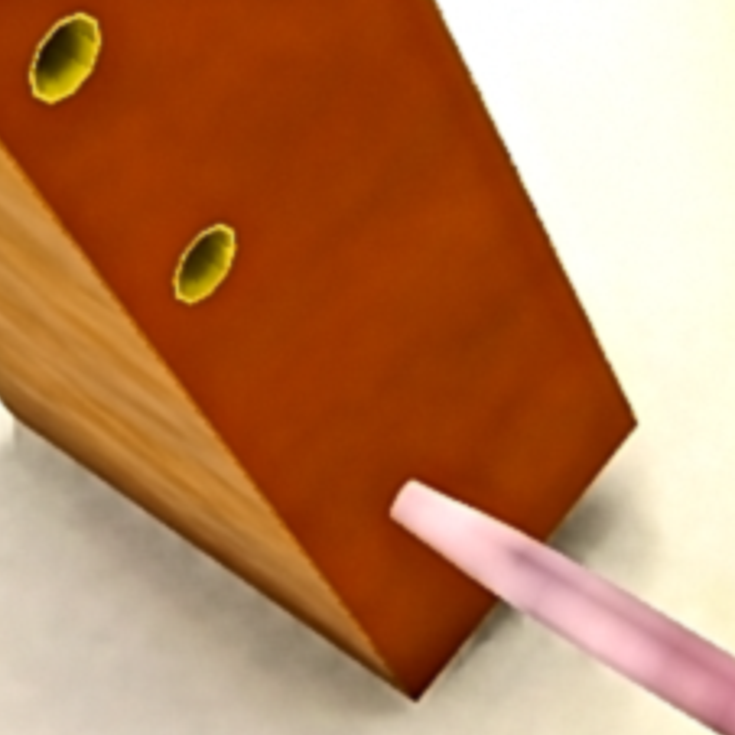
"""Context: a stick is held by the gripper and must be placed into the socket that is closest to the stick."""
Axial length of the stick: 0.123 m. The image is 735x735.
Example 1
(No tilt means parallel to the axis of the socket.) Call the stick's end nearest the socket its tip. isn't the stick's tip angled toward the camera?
yes
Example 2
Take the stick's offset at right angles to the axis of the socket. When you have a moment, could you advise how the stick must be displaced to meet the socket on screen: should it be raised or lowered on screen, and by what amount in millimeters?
Raised, 5.2 mm
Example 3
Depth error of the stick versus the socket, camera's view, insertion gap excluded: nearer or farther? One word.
nearer
